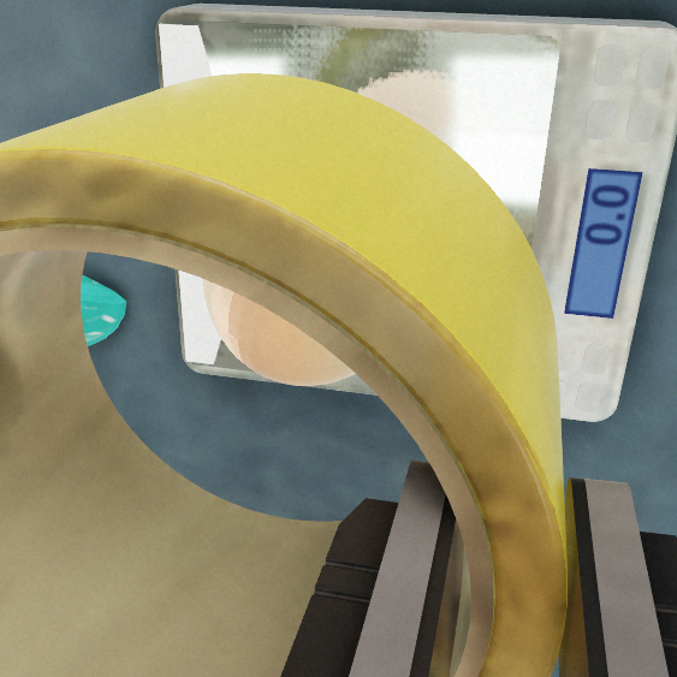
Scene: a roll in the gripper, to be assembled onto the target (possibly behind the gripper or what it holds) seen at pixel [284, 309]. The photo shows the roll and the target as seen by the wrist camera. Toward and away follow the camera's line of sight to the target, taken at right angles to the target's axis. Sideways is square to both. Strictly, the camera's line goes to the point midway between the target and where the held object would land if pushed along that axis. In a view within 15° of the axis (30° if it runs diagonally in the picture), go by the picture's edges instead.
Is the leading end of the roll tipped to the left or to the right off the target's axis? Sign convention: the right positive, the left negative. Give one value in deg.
+1
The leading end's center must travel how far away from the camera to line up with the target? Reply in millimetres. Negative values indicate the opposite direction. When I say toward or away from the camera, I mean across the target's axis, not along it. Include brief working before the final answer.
Leading end at (279, 349), target at (284, 309)
Gap along the axis ≈ 8.5 mm
Pushed straight on, it lands at (292, 328)
Its miss has a component of 11.4 px further from the camera
Scale that way ≈ 4.25 px/mm
Offset = 11.4 / 4.25 = 2.7 mm
Final answer: -2.7
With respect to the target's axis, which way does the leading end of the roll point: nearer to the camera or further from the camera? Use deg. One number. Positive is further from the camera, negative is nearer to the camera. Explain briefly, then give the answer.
If it were straight, the roll would be seen about 36° from end-on
It's seen about 35° from end-on
Its tail end leans 36 - 35 = 1° nearer to the camera, so its leading end points further from the camera
Final answer: +1
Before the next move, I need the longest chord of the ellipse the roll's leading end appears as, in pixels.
550 px
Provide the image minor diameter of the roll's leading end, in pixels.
458 px
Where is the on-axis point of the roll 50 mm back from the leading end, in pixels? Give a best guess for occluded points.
(148, 545)
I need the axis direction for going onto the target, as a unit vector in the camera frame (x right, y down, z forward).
[0.18, -0.40, 0.90]
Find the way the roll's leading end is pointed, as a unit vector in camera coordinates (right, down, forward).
[0.19, -0.38, 0.90]
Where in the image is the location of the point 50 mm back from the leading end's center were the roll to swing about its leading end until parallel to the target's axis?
(154, 552)
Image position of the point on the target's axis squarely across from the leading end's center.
(270, 330)
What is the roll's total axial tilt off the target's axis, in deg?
1°
